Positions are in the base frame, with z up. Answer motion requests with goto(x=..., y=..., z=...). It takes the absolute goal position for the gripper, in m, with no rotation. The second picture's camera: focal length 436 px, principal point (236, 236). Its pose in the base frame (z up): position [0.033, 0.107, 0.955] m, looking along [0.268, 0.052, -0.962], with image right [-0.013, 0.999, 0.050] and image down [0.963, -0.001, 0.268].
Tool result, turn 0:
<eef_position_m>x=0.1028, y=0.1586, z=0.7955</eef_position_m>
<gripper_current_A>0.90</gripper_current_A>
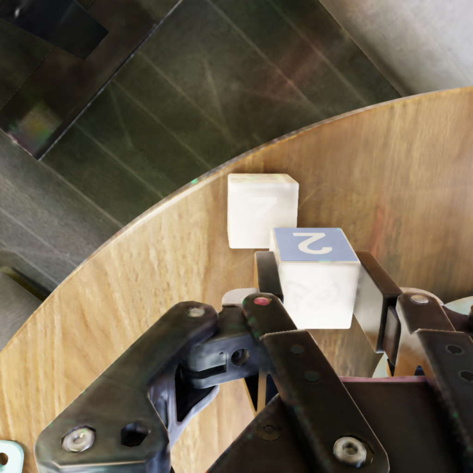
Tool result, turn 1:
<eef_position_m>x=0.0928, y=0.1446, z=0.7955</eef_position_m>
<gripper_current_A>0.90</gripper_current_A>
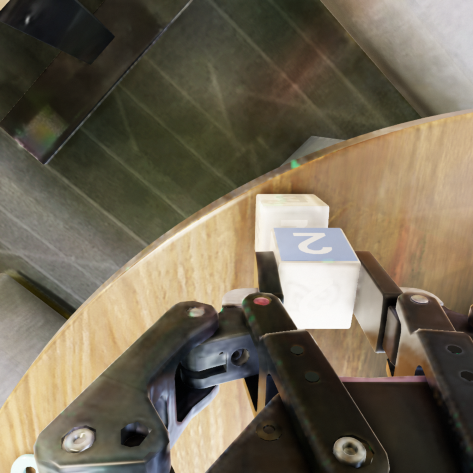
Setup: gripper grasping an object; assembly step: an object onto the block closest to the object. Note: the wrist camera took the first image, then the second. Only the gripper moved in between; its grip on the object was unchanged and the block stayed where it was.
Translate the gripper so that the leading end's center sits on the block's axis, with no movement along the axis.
goto(x=0.0865, y=0.1422, z=0.7955)
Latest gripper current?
0.90 A
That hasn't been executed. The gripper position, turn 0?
x=0.1028, y=0.1586, z=0.7955
